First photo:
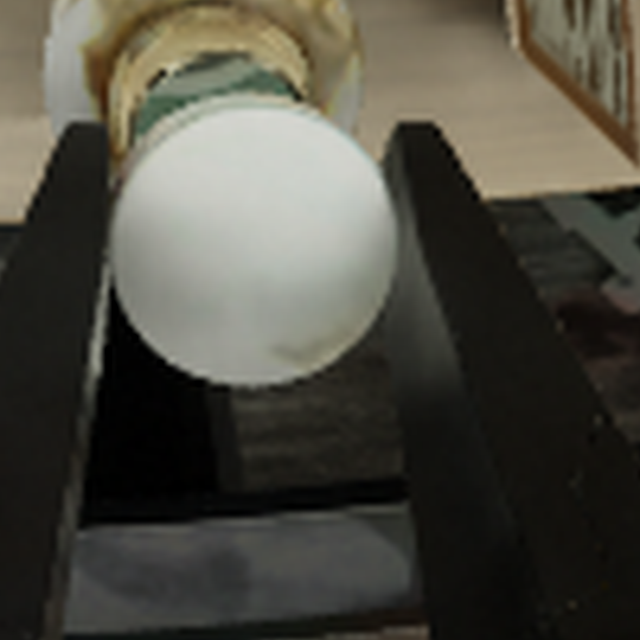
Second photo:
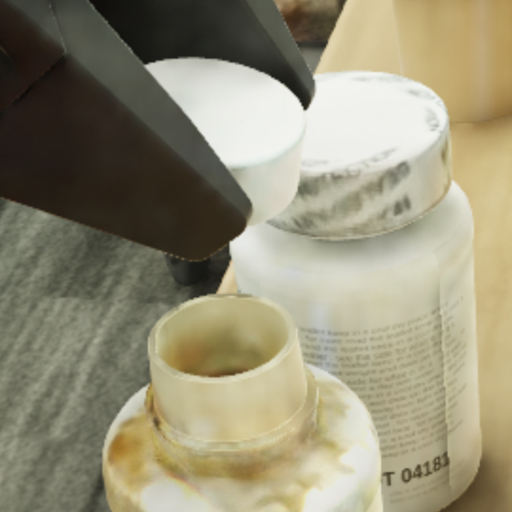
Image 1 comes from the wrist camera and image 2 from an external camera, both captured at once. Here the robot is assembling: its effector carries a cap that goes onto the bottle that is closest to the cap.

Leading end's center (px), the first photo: (244, 231)
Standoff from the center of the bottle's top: 28.0 mm
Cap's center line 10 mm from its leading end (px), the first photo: (254, 247)
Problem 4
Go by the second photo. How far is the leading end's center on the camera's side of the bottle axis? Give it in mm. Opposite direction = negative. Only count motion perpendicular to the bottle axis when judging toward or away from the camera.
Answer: 0.3
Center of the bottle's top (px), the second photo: (221, 335)
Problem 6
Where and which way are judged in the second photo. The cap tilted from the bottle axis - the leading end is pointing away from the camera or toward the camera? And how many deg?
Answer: Away, 5 deg
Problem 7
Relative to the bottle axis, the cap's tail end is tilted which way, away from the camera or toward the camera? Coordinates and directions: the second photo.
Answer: Toward
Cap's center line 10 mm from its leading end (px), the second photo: (206, 111)
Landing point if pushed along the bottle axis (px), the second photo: (220, 336)
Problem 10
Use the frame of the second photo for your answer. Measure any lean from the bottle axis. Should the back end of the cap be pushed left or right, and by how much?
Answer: Left, 14°
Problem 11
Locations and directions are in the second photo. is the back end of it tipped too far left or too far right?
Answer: right
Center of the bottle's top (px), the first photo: (218, 138)
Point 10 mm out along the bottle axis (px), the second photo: (213, 279)
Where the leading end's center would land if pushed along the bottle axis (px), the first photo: (221, 138)
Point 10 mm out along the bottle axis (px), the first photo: (225, 168)
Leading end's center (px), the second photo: (197, 173)
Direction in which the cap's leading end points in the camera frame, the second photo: [-0.04, 0.79, 0.62]
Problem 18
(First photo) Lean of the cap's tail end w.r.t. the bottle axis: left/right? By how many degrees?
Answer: Right, 3 deg
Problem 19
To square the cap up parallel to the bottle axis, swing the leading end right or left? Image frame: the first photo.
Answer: Right
